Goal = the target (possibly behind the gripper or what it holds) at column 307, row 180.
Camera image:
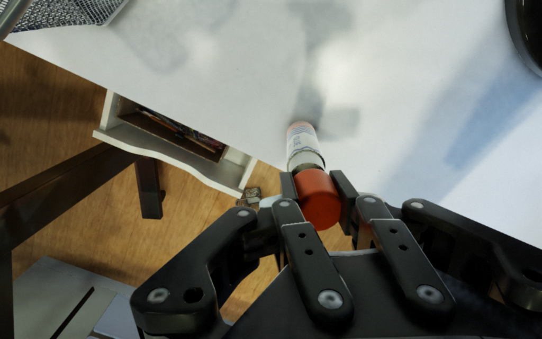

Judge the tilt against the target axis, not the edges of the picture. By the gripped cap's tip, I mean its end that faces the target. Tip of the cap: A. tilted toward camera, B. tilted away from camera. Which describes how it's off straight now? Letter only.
A

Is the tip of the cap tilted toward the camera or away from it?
toward

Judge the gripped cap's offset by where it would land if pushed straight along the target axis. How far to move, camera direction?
2.4 mm toward the camera.

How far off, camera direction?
2.4 mm too far from the camera.

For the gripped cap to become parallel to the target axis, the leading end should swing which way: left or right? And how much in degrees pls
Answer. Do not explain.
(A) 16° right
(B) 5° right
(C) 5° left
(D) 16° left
B

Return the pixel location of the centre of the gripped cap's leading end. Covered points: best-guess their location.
(310, 188)

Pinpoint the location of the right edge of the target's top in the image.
(327, 177)

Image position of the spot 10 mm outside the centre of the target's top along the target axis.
(309, 187)

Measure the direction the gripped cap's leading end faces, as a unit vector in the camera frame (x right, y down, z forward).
[-0.05, -0.48, 0.87]

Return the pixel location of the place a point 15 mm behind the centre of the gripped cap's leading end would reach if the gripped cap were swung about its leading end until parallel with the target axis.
(312, 200)
